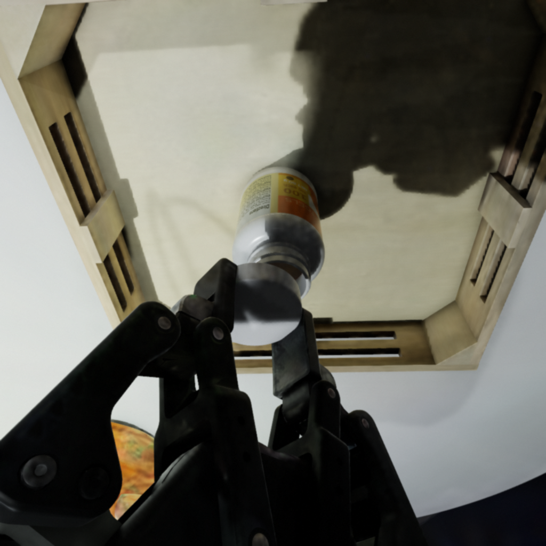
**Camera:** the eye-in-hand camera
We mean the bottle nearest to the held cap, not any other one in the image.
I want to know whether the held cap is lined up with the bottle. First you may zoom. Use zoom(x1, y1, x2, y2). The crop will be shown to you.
zoom(180, 120, 430, 370)
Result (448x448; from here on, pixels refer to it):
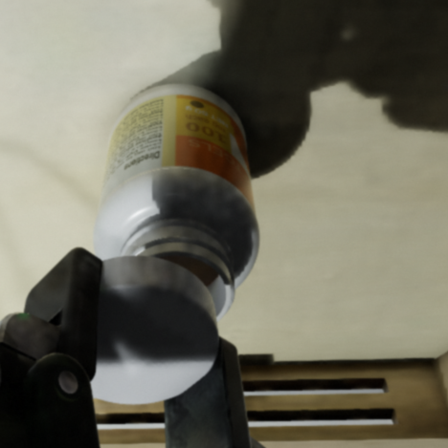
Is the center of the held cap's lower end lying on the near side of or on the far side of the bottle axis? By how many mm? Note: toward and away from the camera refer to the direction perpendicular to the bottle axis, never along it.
22 mm to the near side
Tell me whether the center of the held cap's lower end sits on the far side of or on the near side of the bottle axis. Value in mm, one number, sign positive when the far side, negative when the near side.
-22
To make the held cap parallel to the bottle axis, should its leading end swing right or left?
right
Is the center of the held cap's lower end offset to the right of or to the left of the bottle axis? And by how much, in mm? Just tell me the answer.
11 mm left
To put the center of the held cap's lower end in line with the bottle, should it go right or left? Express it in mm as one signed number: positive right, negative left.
11
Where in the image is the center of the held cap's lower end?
[134, 319]
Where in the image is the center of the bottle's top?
[175, 296]
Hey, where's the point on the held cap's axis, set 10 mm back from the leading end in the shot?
[135, 347]
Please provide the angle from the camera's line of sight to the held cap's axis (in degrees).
43
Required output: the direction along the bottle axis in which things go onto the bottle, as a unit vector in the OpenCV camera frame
[0.02, -0.63, 0.78]
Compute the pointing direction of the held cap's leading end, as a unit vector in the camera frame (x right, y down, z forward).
[-0.05, -0.63, 0.78]
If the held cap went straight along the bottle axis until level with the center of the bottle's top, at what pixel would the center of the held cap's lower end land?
[141, 236]
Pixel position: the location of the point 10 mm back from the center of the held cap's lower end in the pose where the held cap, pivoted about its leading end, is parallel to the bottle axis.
[132, 347]
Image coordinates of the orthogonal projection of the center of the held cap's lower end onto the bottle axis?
[174, 381]
